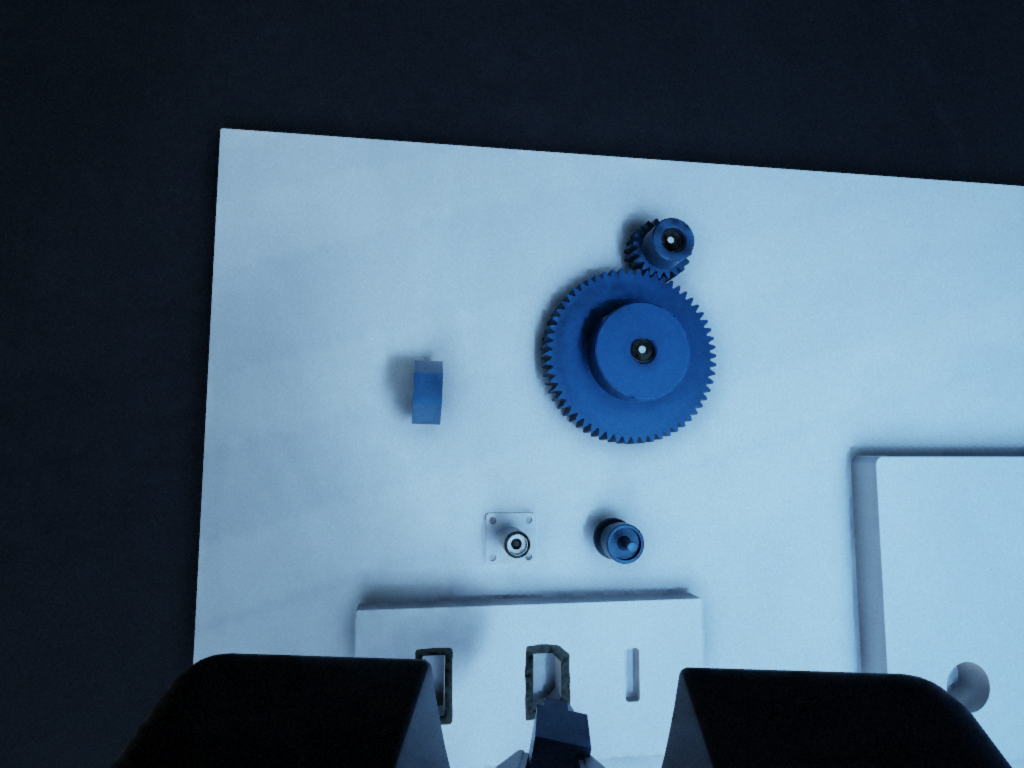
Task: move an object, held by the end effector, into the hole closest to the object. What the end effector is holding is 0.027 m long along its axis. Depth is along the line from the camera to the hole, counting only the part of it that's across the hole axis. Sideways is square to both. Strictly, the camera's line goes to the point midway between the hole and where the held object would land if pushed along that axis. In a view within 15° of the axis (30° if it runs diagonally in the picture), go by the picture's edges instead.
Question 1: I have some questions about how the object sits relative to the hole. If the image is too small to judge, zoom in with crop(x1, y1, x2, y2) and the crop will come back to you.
crop(430, 558, 640, 768)
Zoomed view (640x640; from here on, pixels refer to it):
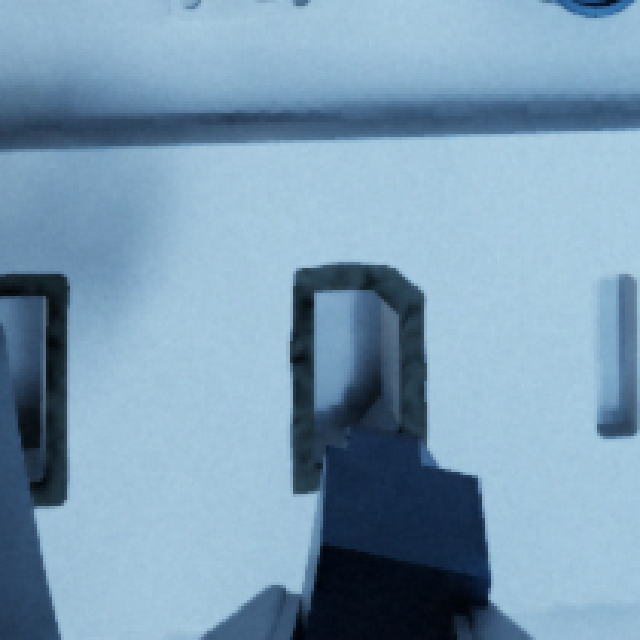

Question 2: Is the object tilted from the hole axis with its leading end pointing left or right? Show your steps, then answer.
Leading end at [379, 534]
10 mm back along its center line: [379, 594]
If it were straight, that would be at [407, 590]
The difference has a component of 26.5 px left
At about 13.24 px/mm, that's 26.5 / 13.24 = 2.0 mm
Its rear end leans asin(2.0 / 10) = 12° that way, so its leading end points right
=> Right

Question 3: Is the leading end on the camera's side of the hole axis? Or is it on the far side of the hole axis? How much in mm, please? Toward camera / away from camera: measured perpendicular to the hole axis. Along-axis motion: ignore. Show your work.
Leading end at [379, 534], hole at [358, 377]
Gap along the axis ≈ 48.5 mm
Pushed straight in, it lands at [282, 335]
Its miss has a component of 76.1 px towards the camera
Scale that way ≈ 9.4 px/mm
Offset = 76.1 / 9.4 = 8.1 mm
=> Camera's side, 8.1 mm

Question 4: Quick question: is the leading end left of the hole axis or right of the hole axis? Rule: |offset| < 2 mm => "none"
Left
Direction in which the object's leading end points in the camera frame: [0.07, 0.07, 1.00]
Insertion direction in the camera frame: [-0.15, 0.10, 0.98]
